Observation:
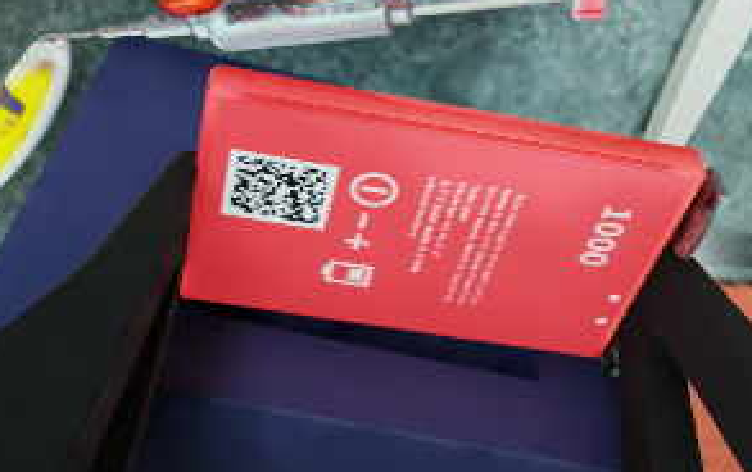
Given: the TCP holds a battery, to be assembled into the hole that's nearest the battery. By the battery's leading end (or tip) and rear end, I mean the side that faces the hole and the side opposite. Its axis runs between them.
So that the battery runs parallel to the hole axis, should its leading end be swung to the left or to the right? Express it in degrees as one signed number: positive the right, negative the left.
-1.1
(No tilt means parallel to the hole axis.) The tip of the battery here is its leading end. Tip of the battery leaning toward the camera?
No
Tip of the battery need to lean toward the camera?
Yes
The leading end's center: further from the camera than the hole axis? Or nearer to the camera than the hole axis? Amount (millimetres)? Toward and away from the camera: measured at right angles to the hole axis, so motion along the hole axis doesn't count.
2.6 mm further
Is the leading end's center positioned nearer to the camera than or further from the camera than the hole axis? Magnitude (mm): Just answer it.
2.6 mm further
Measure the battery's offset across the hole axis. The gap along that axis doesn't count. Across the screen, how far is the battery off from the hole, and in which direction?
12.7 mm to the right
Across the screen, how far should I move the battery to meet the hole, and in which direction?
12.7 mm to the left
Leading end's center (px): (404, 323)
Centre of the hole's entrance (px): (321, 312)
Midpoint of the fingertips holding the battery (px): (424, 220)
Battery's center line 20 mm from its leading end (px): (435, 237)
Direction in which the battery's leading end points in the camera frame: [-0.24, 0.76, 0.60]
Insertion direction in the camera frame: [-0.28, 0.82, 0.50]
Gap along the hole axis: 1.1 mm
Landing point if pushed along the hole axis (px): (402, 328)
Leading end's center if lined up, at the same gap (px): (323, 307)
